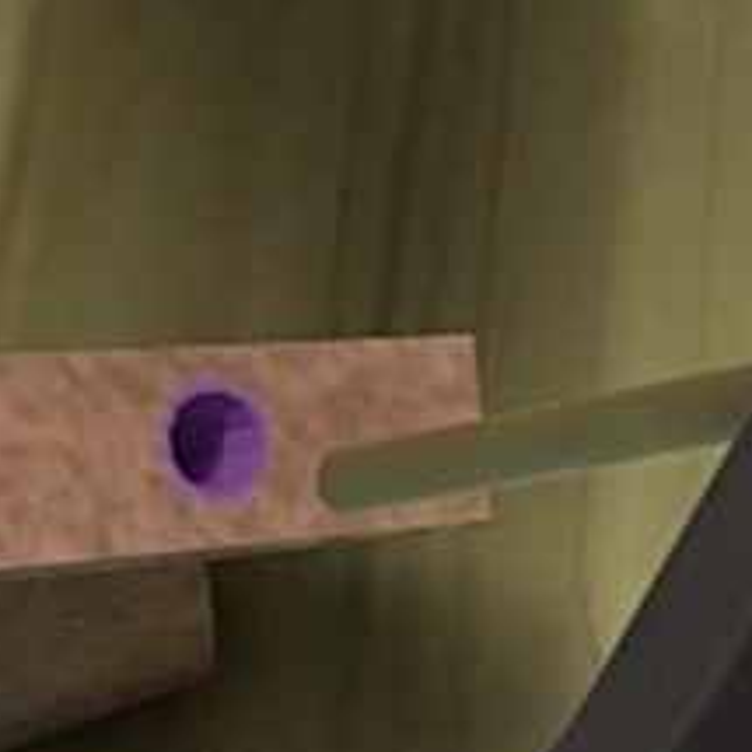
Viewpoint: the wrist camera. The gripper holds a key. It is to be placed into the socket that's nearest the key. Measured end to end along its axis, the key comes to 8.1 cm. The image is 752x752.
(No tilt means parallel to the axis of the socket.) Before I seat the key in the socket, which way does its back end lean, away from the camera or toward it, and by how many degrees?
Away from the camera, by 9 degrees.
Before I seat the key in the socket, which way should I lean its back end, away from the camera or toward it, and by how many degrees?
Toward the camera, by 9 degrees.
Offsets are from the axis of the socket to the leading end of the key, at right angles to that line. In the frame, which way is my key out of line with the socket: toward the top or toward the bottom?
bottom
